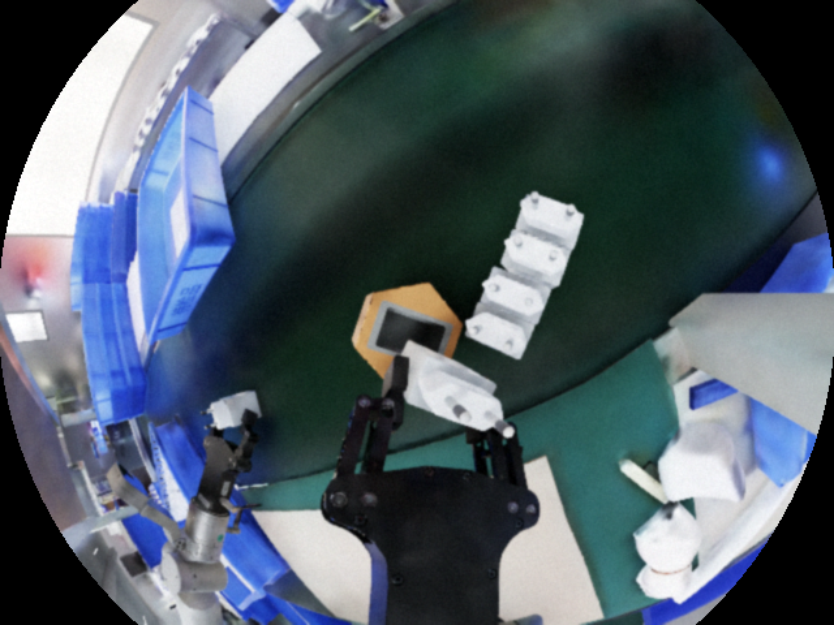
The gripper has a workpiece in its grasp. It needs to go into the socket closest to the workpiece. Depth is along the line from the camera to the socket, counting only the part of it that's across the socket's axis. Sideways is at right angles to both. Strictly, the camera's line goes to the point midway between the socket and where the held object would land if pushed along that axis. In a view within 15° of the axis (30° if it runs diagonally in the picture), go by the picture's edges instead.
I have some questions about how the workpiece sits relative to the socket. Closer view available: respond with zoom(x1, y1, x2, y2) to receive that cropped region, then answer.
zoom(310, 230, 540, 460)
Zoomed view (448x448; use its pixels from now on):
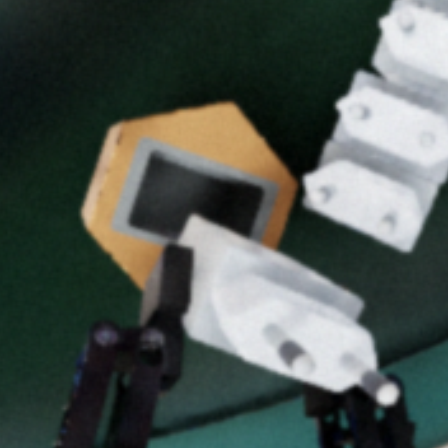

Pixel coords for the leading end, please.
[228, 271]

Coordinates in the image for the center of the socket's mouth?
[197, 206]

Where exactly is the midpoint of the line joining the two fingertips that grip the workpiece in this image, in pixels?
[248, 295]

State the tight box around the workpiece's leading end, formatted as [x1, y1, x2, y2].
[158, 212, 295, 324]

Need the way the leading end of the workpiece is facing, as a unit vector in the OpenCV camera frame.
[-0.21, -0.04, 0.98]

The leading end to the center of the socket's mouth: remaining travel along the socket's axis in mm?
Unclear when looking along the axis: probably 0 to 12 mm. A look from the side would settle it.

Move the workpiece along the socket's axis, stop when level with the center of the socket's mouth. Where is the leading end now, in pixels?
[224, 268]

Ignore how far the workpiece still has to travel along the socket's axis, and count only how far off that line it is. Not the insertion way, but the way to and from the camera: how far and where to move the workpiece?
17.1 mm closer to the camera

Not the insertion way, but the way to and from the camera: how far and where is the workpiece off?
17.1 mm too far from the camera

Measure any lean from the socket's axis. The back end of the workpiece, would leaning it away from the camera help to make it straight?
Yes

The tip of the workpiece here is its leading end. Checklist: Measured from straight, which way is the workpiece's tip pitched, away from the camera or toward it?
The tip is pitched 1.8° away from the camera.

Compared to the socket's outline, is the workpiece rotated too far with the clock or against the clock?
with

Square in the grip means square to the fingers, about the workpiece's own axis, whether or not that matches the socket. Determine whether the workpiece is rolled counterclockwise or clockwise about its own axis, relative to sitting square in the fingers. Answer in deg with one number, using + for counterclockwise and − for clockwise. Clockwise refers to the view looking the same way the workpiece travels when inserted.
-9.3

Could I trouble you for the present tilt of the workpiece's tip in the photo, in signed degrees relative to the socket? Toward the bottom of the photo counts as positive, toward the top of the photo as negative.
-3.0°

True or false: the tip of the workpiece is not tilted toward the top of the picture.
False
